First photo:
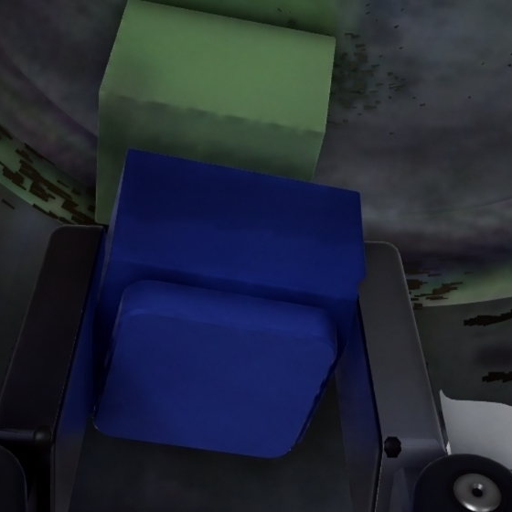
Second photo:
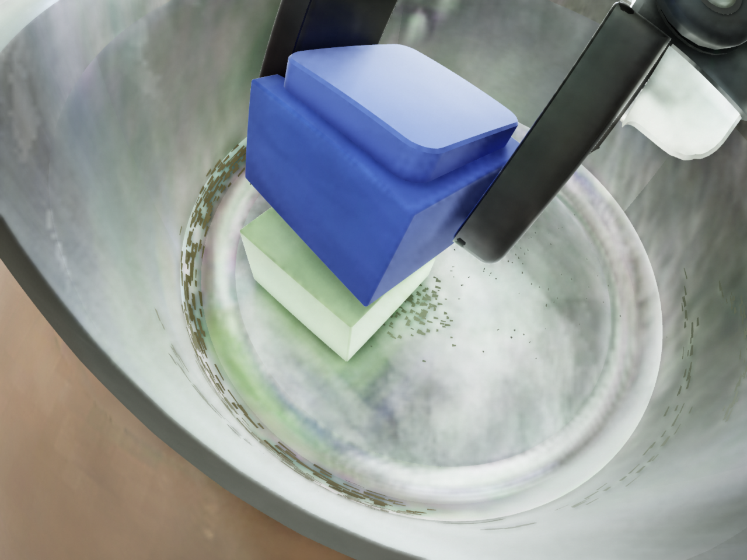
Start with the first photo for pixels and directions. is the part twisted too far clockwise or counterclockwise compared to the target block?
clockwise
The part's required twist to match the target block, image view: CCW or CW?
CCW
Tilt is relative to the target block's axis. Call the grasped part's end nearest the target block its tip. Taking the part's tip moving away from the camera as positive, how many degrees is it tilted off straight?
8°
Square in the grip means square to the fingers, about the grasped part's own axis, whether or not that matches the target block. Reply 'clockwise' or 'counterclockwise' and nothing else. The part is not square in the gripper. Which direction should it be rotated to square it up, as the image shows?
counterclockwise
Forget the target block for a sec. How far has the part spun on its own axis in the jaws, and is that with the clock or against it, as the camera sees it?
10 degrees with the clock
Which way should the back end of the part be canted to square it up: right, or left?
It should be canted left.
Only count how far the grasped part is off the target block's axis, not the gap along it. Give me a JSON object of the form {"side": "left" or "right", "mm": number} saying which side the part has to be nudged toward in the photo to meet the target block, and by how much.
{"side": "left", "mm": 4.4}
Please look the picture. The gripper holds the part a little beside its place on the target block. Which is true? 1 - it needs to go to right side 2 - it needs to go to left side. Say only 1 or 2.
2
